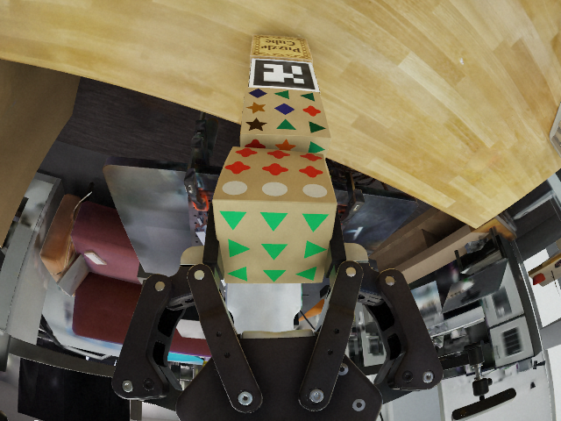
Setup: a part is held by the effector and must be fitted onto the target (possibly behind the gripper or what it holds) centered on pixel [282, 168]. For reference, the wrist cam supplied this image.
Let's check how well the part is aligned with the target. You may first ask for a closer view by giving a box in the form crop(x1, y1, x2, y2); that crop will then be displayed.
crop(190, 80, 400, 290)
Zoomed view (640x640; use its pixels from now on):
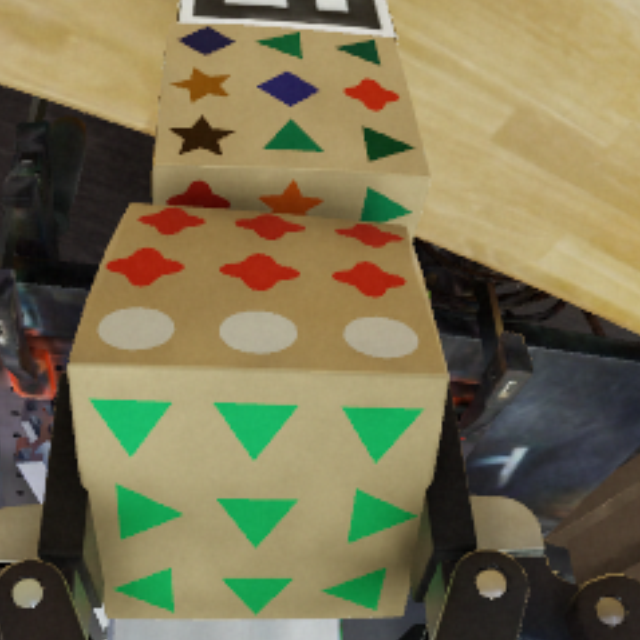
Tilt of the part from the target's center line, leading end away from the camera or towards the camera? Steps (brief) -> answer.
If it were straight, the part would be seen about 51° from end-on
It's seen about 32° from end-on
Its rear end leans 51 - 32 = 19° towards the camera, so its leading end points away from the camera
Final answer: away
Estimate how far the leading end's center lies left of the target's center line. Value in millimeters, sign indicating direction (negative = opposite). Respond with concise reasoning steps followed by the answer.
Leading end at x=253, y=330, target at x=280, y=268
Gap along the axis ≈ 14.8 mm
Pushed straight on, it lands at x=252, y=279
Its miss has a component of 28.4 px left
Scale that way ≈ 4.49 px/mm
Offset = 28.4 / 4.49 = 6.3 mm
Final answer: 6.3
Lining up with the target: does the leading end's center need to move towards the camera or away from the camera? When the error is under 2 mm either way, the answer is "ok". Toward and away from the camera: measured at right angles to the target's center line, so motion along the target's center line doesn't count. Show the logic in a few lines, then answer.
Leading end at x=253, y=330, target at x=280, y=268
Gap along the axis ≈ 14.8 mm
Pushed straight on, it lands at x=252, y=279
Its miss has a component of 10.2 px away from the camera
Scale that way ≈ 3.04 px/mm
Offset = 10.2 / 3.04 = 3.4 mm
Final answer: towards
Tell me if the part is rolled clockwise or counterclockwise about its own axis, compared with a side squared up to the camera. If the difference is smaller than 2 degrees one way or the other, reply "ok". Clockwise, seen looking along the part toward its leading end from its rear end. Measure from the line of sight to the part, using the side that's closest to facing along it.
clockwise
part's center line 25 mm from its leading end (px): x=256, y=399
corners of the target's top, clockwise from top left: x=150, y=165, x=434, y=180, x=381, y=351, x=153, y=344
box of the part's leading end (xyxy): [120, 201, 407, 440]
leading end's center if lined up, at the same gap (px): x=283, y=319
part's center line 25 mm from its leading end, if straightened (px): x=256, y=429
